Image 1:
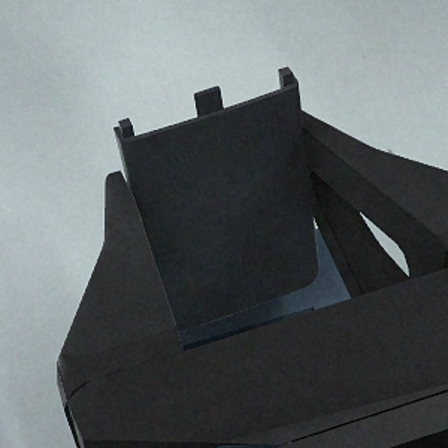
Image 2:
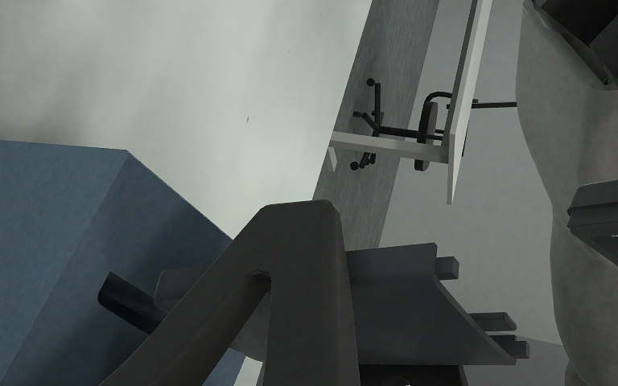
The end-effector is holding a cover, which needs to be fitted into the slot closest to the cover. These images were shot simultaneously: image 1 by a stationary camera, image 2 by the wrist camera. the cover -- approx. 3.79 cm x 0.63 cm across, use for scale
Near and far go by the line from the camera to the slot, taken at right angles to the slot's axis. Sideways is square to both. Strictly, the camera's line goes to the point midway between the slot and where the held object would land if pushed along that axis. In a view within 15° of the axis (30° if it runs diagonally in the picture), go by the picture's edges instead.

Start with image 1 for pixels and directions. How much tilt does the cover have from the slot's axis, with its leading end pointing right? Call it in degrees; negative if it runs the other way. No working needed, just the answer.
9

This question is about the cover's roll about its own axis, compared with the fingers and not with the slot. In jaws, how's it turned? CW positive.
-2°

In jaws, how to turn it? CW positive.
+2°

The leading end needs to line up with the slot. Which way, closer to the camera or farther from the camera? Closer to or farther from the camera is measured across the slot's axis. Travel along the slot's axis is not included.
Closer

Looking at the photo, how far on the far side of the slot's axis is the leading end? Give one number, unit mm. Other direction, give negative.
3

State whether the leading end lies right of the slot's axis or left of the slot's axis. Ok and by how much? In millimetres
1 mm left

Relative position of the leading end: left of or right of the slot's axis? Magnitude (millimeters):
1 mm left

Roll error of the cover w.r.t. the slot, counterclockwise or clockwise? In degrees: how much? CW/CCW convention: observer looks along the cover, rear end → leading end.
0 degrees

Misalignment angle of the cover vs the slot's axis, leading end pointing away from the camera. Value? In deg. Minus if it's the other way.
-10

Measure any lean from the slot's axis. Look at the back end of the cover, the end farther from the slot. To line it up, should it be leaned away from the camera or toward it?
Toward it

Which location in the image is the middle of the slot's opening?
[243, 341]

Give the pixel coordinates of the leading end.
[243, 303]

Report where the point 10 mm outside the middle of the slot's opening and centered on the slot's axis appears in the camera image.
[244, 318]

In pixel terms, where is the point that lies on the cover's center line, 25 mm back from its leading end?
[228, 225]

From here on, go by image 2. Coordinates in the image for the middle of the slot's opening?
[163, 323]

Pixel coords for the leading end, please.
[210, 323]

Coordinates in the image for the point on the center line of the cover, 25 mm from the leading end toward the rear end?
[310, 319]

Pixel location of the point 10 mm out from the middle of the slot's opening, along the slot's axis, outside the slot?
[196, 333]

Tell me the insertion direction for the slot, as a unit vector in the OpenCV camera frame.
[-0.81, -0.09, 0.58]

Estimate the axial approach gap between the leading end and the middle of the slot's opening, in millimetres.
12

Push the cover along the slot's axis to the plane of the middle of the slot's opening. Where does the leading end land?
[171, 312]

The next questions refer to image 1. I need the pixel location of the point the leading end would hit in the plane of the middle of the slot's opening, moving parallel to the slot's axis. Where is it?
[241, 330]
